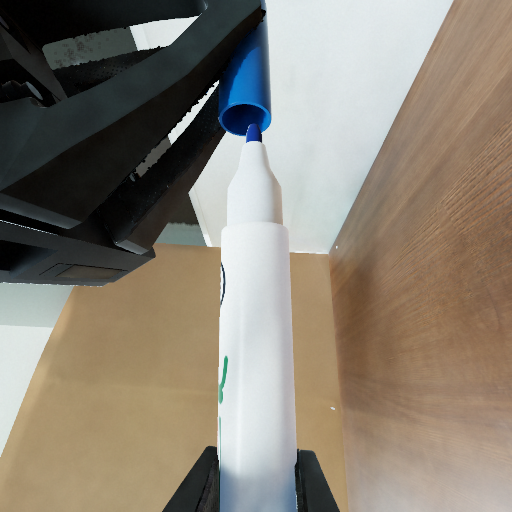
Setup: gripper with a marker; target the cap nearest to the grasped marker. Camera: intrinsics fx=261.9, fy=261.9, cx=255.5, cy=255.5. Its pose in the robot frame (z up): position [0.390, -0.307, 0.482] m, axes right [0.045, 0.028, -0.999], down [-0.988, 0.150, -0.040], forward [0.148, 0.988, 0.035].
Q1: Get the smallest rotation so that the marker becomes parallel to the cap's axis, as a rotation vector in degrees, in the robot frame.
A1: [0, 0, -1]

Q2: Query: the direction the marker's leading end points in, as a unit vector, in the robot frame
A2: [1.00, 0.02, 0.06]

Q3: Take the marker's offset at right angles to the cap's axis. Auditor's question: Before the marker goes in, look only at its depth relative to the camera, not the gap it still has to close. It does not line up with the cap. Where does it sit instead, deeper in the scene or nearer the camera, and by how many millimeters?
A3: Nearer the camera, 9.6 mm

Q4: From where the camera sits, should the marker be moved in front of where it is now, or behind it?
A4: behind

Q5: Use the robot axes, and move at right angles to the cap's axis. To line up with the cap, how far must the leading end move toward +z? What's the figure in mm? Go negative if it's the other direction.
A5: +2.7

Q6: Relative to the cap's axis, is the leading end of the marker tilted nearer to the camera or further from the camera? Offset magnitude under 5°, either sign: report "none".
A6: none

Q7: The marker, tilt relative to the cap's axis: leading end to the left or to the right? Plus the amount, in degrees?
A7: 0°

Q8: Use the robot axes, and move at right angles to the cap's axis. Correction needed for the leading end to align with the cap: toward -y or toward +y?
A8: +y

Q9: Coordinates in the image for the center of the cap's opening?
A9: (245, 120)

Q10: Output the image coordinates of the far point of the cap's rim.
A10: (245, 134)

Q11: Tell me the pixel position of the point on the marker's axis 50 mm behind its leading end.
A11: (255, 331)

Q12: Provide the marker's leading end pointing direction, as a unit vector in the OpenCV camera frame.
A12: [-0.01, -0.98, 0.17]

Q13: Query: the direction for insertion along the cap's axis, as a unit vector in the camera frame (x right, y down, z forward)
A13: [-0.02, -0.99, 0.15]

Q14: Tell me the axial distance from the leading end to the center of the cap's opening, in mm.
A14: 8.0 mm

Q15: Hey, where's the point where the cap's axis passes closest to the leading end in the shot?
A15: (245, 146)

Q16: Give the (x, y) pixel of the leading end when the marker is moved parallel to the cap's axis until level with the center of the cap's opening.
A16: (253, 95)

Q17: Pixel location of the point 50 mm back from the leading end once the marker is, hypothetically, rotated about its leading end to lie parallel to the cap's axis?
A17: (257, 331)
